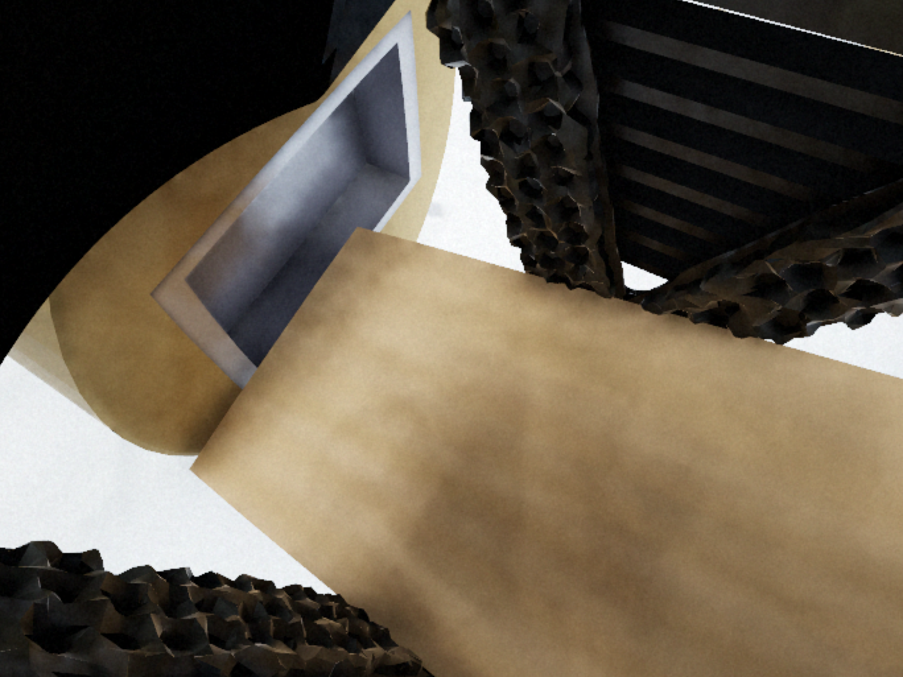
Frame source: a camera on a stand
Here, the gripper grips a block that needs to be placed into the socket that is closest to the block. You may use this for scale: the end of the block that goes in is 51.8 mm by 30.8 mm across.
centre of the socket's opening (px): [326, 217]
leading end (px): [319, 374]
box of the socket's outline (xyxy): [181, 38, 411, 375]
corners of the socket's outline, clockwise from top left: [398, 38], [411, 180], [261, 375], [181, 279]
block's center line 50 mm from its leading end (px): [556, 498]
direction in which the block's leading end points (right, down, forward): [-0.77, -0.33, 0.54]
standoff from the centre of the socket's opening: 6.3 mm
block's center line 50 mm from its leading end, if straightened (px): [556, 510]
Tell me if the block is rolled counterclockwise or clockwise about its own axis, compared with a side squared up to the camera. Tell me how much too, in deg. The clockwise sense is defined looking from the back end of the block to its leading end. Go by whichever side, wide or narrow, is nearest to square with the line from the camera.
clockwise, 8 deg
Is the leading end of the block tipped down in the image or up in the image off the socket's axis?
down
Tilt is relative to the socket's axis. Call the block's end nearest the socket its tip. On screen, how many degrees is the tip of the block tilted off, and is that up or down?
4°, down
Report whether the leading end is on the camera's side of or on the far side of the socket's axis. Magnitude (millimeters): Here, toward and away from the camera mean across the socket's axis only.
far side, 14.4 mm
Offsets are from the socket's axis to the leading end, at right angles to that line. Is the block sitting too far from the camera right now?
Yes
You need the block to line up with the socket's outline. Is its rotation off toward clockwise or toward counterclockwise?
It's off toward counterclockwise.
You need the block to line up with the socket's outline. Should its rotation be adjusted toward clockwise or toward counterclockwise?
It should be adjusted toward clockwise.
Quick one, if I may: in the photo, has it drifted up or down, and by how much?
Down, 26.3 mm
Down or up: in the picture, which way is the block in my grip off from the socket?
down
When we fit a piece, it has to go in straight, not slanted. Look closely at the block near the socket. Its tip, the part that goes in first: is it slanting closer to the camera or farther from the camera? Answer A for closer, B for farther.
B
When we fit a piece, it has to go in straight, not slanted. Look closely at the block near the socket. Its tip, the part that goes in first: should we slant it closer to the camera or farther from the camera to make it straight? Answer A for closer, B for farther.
A
